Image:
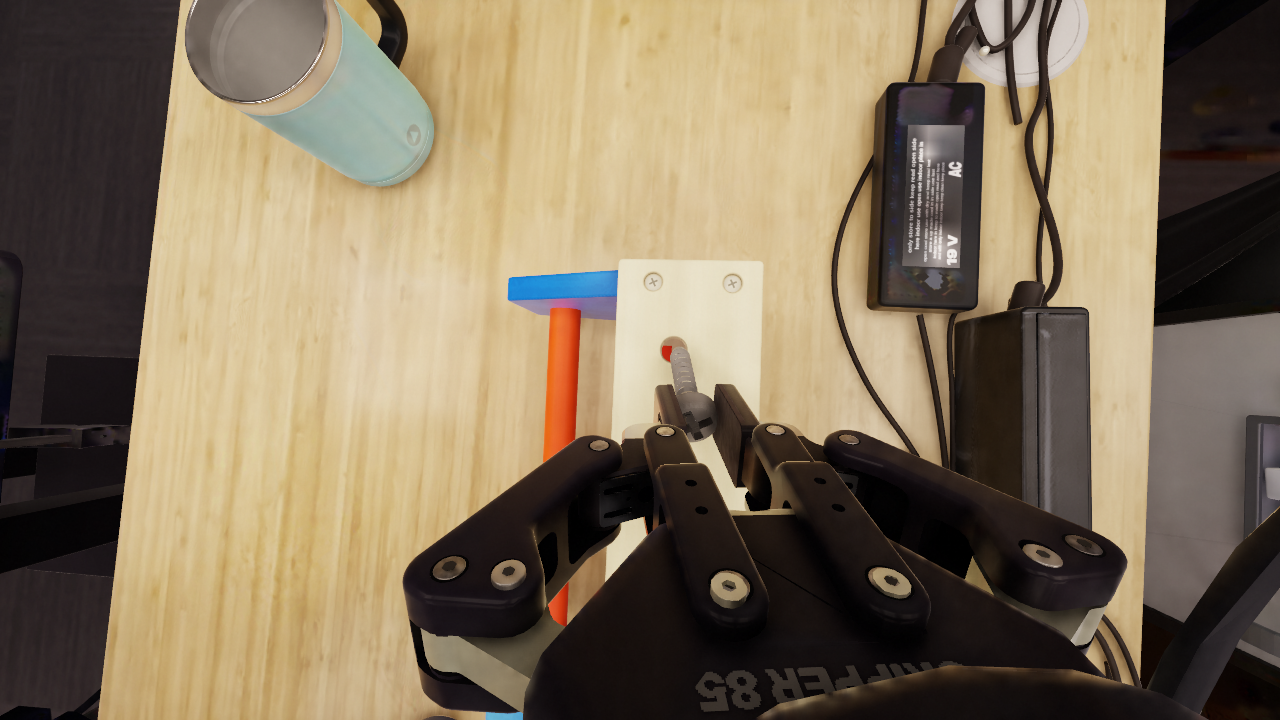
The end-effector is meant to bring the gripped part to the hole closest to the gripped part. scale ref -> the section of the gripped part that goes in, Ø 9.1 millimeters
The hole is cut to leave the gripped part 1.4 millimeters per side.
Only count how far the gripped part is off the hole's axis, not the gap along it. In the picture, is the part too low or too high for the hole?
It's too low in the picture.

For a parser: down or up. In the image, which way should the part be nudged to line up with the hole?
up

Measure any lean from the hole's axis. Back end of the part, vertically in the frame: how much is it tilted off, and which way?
37°, down

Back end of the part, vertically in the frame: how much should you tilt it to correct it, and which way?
37°, up

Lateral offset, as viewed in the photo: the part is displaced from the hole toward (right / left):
Right

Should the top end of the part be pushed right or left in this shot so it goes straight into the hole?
Left.

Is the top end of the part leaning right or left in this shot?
Right.
